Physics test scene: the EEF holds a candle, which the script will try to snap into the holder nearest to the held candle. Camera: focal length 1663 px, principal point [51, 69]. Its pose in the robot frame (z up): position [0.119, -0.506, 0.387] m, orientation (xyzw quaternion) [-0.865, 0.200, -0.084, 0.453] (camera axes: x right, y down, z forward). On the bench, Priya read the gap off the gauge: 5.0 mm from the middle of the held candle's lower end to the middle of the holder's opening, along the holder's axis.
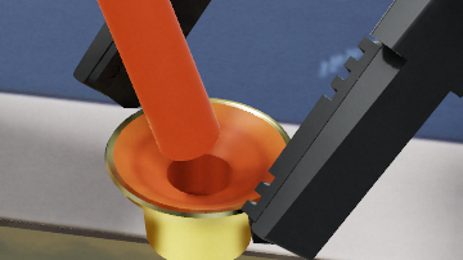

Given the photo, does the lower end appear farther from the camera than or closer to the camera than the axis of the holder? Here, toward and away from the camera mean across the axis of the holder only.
Closer
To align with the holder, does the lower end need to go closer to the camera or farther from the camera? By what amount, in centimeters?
0.35 cm farther
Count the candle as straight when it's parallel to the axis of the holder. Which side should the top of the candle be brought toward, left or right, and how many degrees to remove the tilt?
Right, 19.0°
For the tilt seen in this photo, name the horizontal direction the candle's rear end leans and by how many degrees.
Left, 19.0°
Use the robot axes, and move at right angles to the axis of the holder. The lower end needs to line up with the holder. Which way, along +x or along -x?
+x
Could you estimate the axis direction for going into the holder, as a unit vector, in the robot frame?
[0.00, 0.00, -1.00]
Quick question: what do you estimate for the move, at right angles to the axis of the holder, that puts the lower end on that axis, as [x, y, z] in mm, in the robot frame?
[3.2, 2.2, 0.0]
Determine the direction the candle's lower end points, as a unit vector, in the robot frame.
[0.27, -0.19, -0.94]
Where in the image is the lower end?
[191, 142]
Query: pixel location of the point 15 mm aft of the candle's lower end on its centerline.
[164, 76]
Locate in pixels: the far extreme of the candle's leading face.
[192, 123]
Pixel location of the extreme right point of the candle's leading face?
[222, 134]
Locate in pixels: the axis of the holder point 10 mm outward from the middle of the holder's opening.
[201, 108]
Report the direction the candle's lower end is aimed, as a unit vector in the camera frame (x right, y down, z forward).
[0.36, 0.79, 0.49]
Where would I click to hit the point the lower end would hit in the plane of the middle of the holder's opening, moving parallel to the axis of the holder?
[191, 164]
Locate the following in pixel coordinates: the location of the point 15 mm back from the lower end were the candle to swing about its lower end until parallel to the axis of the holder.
[192, 74]
